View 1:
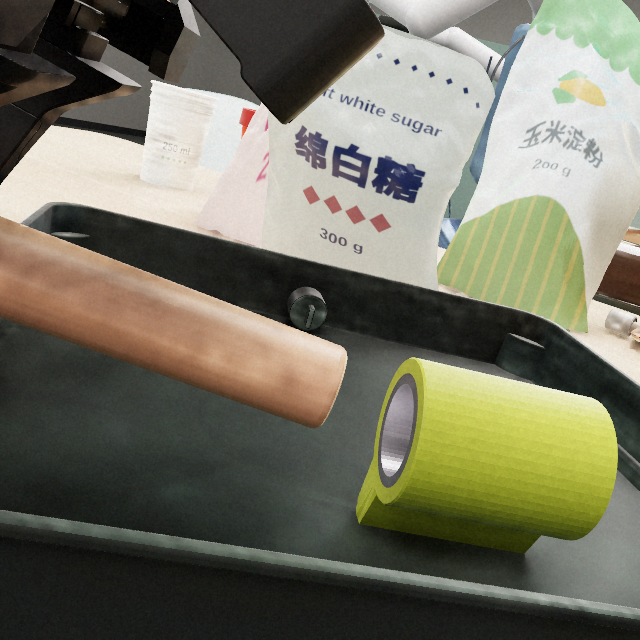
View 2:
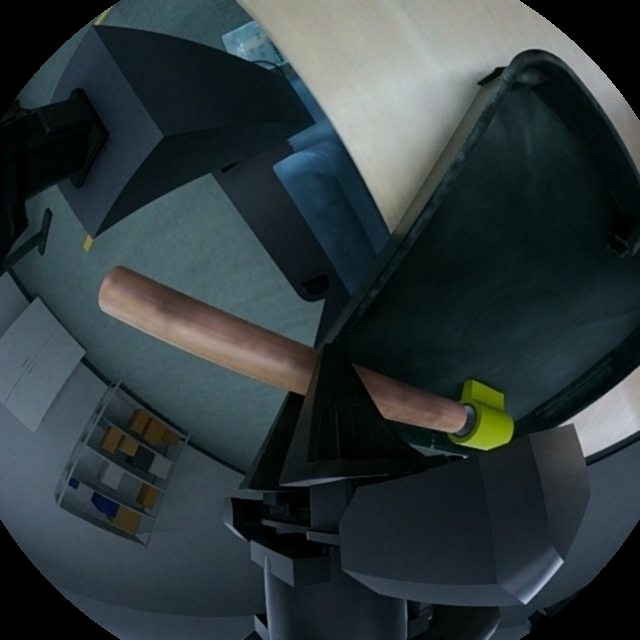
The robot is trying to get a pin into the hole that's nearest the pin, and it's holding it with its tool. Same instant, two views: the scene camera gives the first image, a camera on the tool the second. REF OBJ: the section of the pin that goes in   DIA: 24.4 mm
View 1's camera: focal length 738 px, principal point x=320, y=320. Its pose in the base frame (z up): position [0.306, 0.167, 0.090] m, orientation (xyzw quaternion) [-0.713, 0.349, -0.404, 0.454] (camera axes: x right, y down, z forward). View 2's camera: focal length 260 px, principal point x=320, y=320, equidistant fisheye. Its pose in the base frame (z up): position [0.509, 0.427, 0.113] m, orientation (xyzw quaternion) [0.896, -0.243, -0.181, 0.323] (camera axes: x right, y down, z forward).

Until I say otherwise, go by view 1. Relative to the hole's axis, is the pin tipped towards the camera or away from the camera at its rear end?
Away
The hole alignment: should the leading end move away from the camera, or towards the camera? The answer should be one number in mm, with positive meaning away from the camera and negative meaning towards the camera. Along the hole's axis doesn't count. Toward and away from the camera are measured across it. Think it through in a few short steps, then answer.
View 1: leading end at x=333, y=389, hole at x=396, y=429
View 2: leading end at x=455, y=417, hole at x=463, y=420
Let g be the gap along the axis, d the offset away from view 1's camera, and s the offset downward in view 1
s ≈ -7.1 mm
In view 1 it looks 19.1 mm out along the axis: 0.96 g + 0.29 d + 0.01 s = 19.1
In view 2 it looks 0.0 mm across the axis (down is positive): -0.85 d - 0.52 s = 0.0
Solving: g = 18.7 mm, d = 4.3 mm
Final answer: -4.3
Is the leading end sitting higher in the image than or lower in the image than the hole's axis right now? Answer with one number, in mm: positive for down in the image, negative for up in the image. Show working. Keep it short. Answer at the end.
Leading end at x=333, y=389, hole at x=396, y=429
Gap along the axis ≈ 18.7 mm
Pushed straight in, it lands at x=397, y=403
Its miss has a component of 25.7 px up in the image
Scale that way ≈ 3.62 px/mm
Offset = 25.7 / 3.62 = 7.1 mm
Final answer: -7.1
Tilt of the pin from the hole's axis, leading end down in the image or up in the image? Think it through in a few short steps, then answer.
Leading end at x=333, y=389
50 mm back along its center line: x=161, y=326
If it were straight, that would be at x=153, y=350
The difference has a component of 25.9 px up in the image
At about 3.73 px/mm, that's 25.9 / 3.73 = 6.9 mm
Its rear end leans asin(6.9 / 50) = 8° that way, so its leading end points down in the image
Final answer: Down
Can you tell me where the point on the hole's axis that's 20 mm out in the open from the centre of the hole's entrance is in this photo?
x=326, y=414
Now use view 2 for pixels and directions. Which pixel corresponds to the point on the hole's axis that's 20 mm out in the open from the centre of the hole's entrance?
x=447, y=415
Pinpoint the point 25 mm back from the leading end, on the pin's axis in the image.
x=436, y=412
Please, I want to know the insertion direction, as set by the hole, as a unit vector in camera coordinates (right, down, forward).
[0.90, 0.40, 0.16]
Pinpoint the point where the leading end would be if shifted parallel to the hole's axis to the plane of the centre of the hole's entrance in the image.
x=469, y=422
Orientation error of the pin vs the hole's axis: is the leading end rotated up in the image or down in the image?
Up
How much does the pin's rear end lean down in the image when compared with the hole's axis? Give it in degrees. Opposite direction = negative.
2
